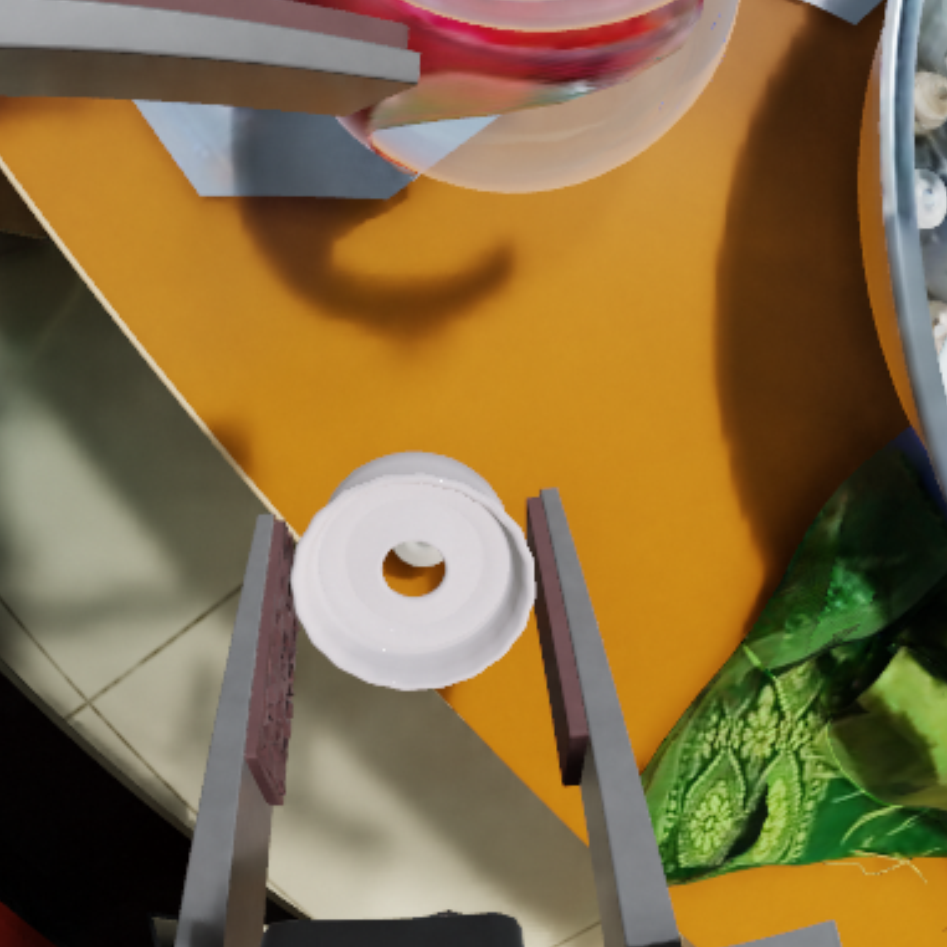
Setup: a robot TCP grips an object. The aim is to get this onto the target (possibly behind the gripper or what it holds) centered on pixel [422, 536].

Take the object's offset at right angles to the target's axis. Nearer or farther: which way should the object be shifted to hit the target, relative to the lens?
Farther
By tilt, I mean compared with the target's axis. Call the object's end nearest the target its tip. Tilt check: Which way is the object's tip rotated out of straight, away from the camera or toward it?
The tip is rotated 5.7° toward the camera.
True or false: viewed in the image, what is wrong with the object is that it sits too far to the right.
False
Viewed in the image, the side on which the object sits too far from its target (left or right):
Left
